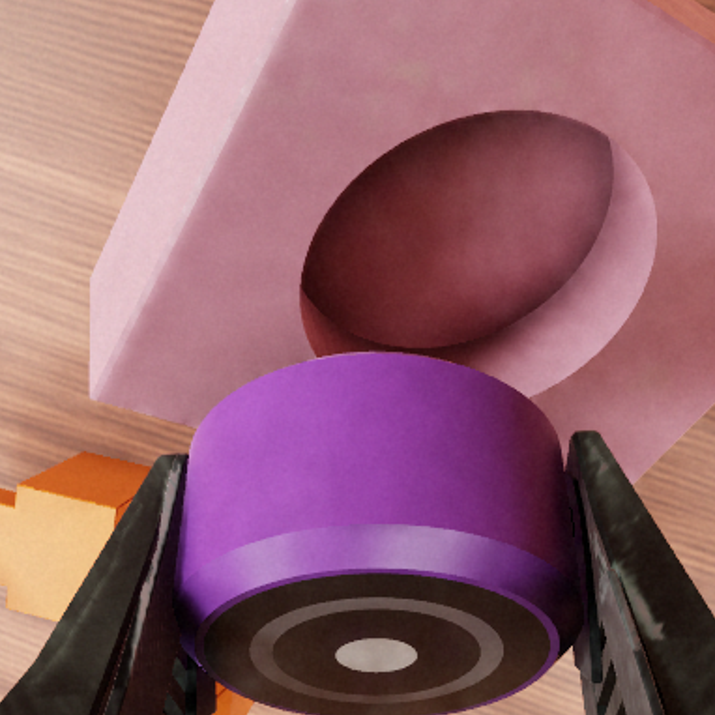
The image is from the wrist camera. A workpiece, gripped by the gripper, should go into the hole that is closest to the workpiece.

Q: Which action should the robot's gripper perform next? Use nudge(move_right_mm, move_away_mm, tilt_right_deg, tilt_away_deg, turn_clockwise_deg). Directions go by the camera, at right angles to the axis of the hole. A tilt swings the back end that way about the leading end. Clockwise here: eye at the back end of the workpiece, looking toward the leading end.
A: nudge(20.1, -6.1, 12, -5, 0)
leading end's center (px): (374, 457)
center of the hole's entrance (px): (480, 283)
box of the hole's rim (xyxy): [300, 111, 656, 416]
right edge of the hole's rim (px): (656, 219)
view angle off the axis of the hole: 40°
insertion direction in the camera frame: [-0.18, -0.72, 0.68]
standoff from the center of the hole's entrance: 18 mm
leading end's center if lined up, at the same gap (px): (518, 369)
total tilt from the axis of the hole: 13°
